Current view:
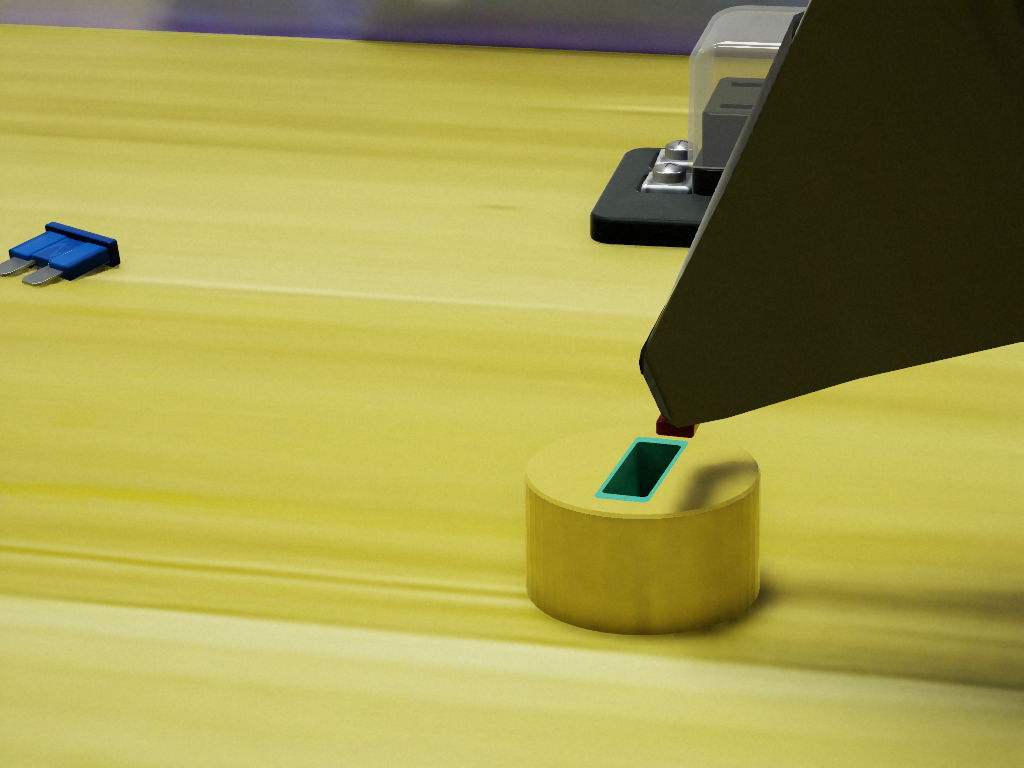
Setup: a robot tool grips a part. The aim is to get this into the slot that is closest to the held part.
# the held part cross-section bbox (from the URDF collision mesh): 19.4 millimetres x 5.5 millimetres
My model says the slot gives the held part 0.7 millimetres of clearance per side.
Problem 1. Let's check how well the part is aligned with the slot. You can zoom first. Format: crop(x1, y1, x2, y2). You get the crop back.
crop(530, 280, 840, 590)
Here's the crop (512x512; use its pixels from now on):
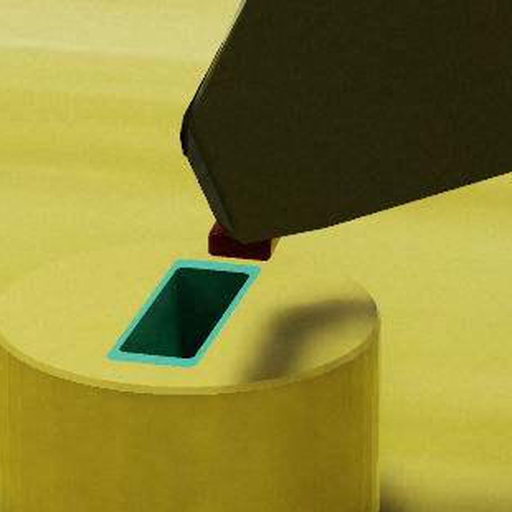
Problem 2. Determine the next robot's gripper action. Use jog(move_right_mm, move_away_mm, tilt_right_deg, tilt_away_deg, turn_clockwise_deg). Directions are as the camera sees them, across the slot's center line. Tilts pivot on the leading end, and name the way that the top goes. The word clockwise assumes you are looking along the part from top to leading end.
jog(-6.4, 7.7, -2, 0, 3)
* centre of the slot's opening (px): (185, 311)
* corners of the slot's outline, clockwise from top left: (178, 266), (251, 273), (192, 359), (117, 351)
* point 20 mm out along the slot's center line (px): (185, 100)
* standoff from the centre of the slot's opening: 11.7 mm
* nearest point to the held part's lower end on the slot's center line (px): (185, 189)
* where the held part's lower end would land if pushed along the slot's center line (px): (258, 345)
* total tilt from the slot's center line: 2°
